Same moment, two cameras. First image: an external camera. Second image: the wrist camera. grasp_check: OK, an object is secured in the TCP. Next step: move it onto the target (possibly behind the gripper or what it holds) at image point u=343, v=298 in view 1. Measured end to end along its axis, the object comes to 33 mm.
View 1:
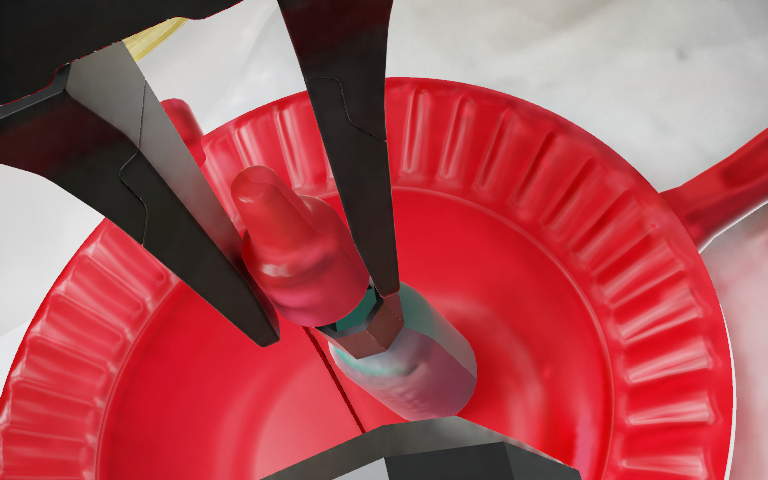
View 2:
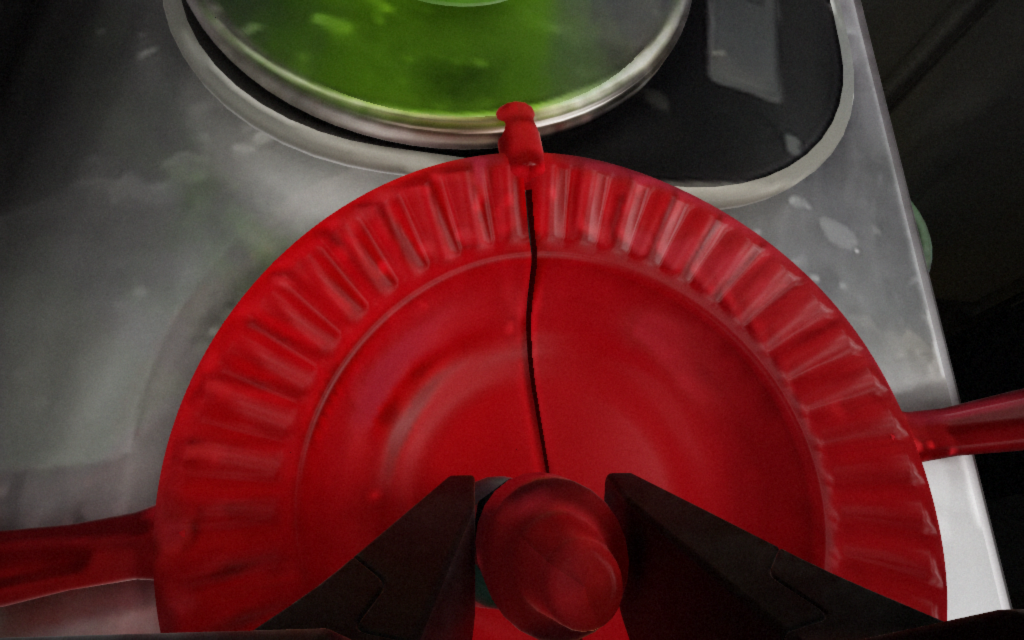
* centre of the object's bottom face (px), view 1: [321, 283]
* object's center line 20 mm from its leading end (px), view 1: [284, 224]
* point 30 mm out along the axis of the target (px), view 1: [284, 242]
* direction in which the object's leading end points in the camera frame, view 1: [0.31, 0.57, 0.76]
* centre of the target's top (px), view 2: [522, 529]
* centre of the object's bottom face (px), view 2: [540, 542]
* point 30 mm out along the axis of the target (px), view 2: [561, 505]
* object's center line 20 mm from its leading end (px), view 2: [557, 564]
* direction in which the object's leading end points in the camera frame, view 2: [-0.07, 0.19, 0.98]
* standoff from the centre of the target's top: 5.2 mm
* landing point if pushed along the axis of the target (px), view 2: [534, 544]
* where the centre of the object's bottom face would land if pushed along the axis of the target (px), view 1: [330, 292]

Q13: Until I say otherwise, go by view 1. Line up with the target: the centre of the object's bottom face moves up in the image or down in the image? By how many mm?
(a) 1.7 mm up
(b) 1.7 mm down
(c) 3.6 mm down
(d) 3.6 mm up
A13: b

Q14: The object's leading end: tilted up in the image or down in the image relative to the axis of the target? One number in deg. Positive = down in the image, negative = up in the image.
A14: 13

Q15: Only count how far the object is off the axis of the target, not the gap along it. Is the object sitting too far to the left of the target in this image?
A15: Yes
